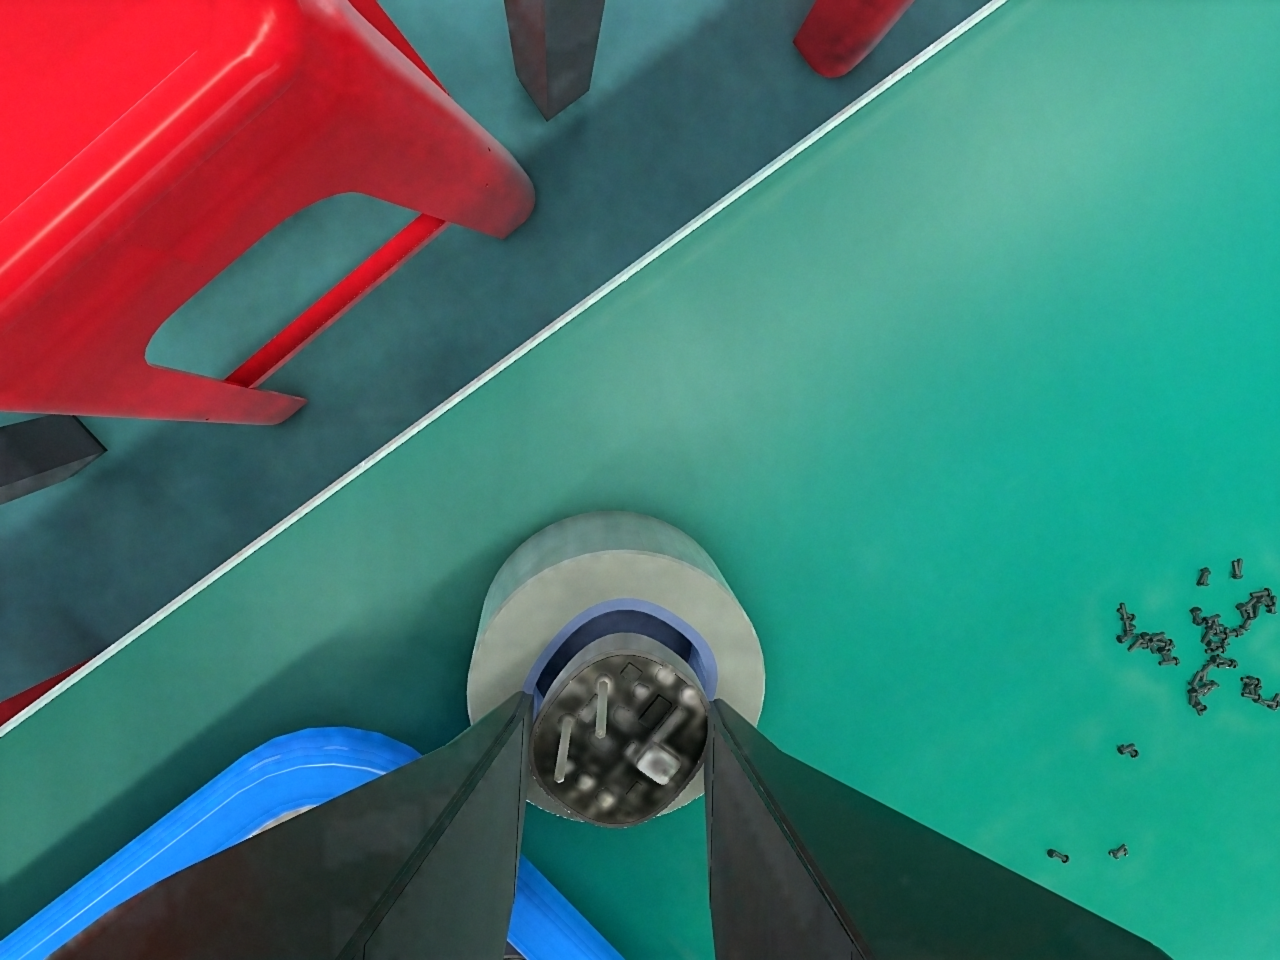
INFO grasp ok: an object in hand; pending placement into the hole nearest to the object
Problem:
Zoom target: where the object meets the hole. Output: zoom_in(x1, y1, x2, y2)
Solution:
zoom_in(460, 560, 780, 880)
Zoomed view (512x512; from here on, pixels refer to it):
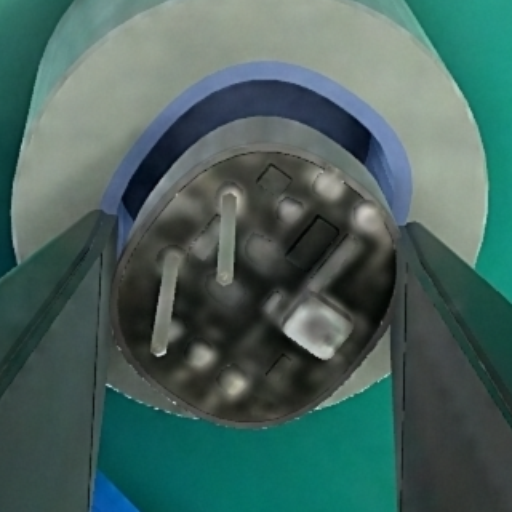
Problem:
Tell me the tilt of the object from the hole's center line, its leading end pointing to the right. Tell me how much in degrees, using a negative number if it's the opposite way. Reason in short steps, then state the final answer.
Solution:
Leading end at (257, 240)
20 mm back along its center line: (257, 343)
If it were straight, that would be at (277, 359)
The difference has a component of 17.5 px to the left
At about 11.85 px/mm, that's 17.5 / 11.85 = 1.5 mm
Its rear end leans asin(1.5 / 20) = 4° that way, so its leading end points to the right
Final answer: 4
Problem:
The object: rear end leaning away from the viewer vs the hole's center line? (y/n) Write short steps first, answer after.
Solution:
Leading end at (257, 240)
20 mm back along its center line: (257, 343)
If it were straight, that would be at (277, 359)
The difference has a component of 19.3 px toward the viewer
At about 10.43 px/mm, that's 19.3 / 10.43 = 1.9 mm
Its rear end leans asin(1.9 / 20) = 5° that way, so its leading end points away from the viewer
Final answer: No
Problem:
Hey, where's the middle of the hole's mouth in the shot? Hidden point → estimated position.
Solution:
(255, 214)
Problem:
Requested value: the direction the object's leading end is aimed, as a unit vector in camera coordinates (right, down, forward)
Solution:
[-0.02, -0.14, 0.99]
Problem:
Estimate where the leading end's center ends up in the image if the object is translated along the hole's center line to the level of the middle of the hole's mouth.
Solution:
(254, 220)
